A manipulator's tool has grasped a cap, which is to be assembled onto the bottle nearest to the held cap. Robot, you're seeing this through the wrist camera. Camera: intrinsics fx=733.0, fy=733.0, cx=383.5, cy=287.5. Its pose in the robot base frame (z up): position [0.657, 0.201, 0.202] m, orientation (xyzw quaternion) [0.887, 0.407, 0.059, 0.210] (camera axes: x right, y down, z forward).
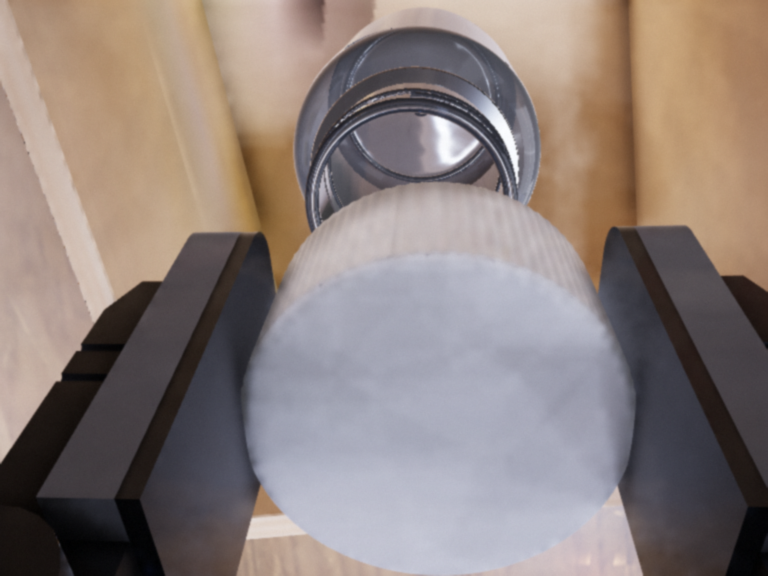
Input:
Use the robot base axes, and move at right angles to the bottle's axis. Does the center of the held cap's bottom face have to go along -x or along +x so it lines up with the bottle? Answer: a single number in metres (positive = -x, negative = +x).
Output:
0.0058
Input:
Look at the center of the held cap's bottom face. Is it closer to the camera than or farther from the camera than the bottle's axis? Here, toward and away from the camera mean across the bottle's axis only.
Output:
farther
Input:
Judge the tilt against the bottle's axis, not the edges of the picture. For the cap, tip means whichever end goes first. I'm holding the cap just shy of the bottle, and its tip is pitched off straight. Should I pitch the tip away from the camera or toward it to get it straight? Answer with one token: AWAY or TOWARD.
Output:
AWAY
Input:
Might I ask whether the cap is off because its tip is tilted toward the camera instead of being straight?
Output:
Yes
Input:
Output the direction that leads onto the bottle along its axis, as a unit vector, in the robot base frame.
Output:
[0.00, 0.00, -1.00]
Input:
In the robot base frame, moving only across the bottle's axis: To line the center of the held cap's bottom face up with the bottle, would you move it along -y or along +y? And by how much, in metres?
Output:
0.0002 m -y
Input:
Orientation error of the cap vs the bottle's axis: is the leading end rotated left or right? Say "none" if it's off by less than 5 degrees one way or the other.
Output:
none
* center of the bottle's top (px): x=410, y=207
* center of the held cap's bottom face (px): x=434, y=335
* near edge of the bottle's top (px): x=415, y=97
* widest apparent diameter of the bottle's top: 216 px
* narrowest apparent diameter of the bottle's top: 205 px
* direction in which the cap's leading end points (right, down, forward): [0.06, -0.45, 0.89]
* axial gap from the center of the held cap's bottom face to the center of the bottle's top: 0.0324 m
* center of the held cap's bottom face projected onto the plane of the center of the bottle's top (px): x=435, y=234
